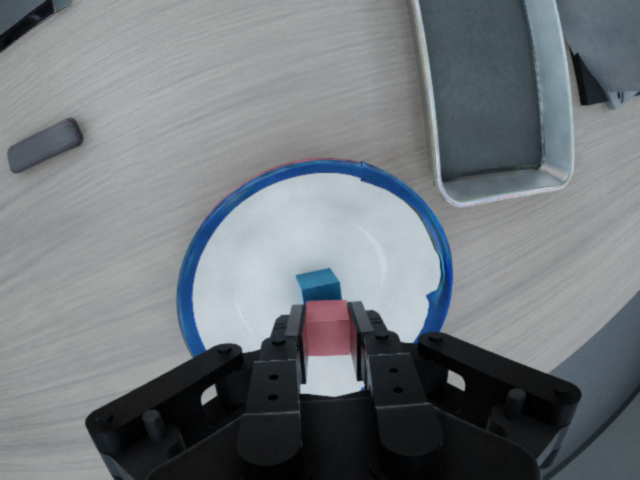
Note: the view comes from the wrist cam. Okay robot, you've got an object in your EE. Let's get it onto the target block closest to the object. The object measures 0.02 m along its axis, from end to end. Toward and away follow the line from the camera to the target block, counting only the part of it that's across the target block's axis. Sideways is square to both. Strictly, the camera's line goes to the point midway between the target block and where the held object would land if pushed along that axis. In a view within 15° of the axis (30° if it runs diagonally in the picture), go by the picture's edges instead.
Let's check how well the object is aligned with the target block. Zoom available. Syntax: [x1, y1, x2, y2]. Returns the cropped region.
[270, 260, 390, 380]
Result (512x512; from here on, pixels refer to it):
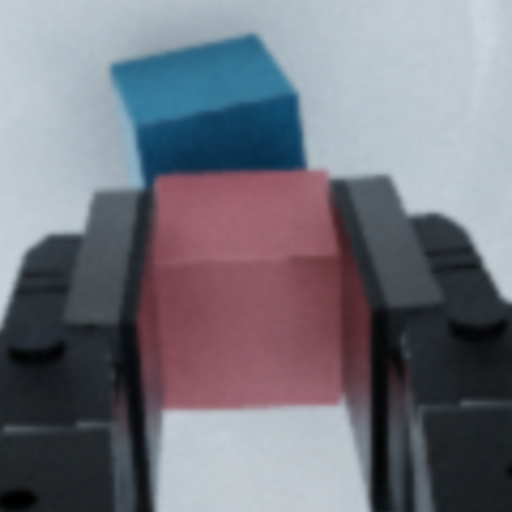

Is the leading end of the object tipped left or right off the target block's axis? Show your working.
Leading end at [244, 243]
20 mm back along its center line: [249, 335]
If it were straight, that would be at [288, 331]
The difference has a component of 36.8 px left
At about 9.29 px/mm, that's 36.8 / 9.29 = 4.0 mm
Its rear end leans asin(4.0 / 20) = 12° that way, so its leading end points right
So: Right

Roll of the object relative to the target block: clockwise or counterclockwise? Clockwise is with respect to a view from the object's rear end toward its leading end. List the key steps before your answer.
Across its leading end, its midline runs from [160, 246] to [328, 239]
Matched to the target block, that would run from [161, 253] to [328, 232]
So it's rolled about 6° clockwise
So: Clockwise

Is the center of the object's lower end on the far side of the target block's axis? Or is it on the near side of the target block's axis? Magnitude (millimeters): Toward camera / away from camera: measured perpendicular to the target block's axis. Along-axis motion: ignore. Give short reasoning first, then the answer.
Leading end at [244, 243], target block at [228, 183]
Gap along the axis ≈ 4.1 mm
Pushed straight on, it lands at [236, 227]
Its miss has a component of 42.9 px to the far side
Scale that way ≈ 7.0 px/mm
Offset = 42.9 / 7.0 = 6.1 mm
So: 6.1 mm to the far side
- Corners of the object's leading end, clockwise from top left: [155, 173], [328, 167], [328, 308], [164, 314]
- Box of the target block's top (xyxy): [132, 90, 317, 272]
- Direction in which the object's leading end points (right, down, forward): [-0.01, -0.29, 0.96]
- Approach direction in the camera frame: [-0.22, -0.27, 0.94]
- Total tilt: 12°
